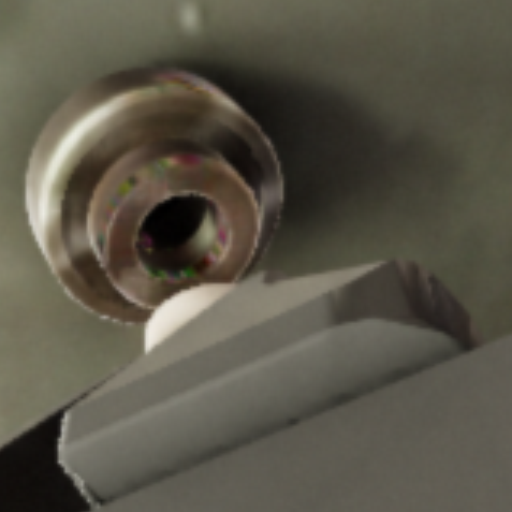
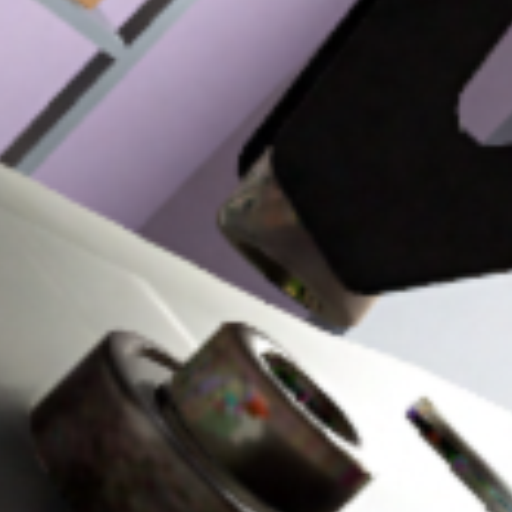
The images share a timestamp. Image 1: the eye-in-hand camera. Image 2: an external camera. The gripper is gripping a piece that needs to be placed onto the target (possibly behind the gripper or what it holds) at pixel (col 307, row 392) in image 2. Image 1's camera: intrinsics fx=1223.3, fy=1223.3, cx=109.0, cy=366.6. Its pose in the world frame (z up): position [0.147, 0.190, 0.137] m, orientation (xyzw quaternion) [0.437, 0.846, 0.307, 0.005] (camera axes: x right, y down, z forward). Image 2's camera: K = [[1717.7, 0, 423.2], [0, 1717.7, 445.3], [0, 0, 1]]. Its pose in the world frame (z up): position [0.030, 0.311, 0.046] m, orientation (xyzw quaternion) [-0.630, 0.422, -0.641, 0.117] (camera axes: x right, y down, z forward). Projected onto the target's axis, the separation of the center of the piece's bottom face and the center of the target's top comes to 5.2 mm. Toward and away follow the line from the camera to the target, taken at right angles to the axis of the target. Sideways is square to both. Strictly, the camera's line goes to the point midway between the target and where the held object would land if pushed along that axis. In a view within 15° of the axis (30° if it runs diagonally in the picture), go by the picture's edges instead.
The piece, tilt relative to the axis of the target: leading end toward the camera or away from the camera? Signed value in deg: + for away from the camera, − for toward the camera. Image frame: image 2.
-16.6

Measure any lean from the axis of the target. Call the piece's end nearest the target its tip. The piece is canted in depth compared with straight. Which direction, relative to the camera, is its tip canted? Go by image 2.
Toward the camera

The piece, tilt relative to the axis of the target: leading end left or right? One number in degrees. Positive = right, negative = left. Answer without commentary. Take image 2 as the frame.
6.3

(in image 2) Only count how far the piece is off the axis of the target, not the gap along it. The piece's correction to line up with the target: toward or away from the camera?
Toward

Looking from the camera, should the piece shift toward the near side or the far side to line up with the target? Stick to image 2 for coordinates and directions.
Near side

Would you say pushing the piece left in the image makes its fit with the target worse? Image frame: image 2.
Yes

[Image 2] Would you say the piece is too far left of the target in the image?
Yes
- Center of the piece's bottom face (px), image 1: (213, 328)
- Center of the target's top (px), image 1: (183, 241)
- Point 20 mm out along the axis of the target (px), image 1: (245, 328)
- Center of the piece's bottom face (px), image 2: (281, 276)
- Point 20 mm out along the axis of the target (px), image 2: (470, 230)
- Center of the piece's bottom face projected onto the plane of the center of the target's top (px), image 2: (240, 317)
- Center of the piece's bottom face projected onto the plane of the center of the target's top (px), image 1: (199, 307)

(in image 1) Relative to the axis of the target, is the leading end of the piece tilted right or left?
Right

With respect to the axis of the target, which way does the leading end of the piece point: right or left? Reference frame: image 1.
Right

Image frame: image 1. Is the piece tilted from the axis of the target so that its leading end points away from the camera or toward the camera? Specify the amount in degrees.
6.8° toward

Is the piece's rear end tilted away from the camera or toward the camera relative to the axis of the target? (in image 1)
Away
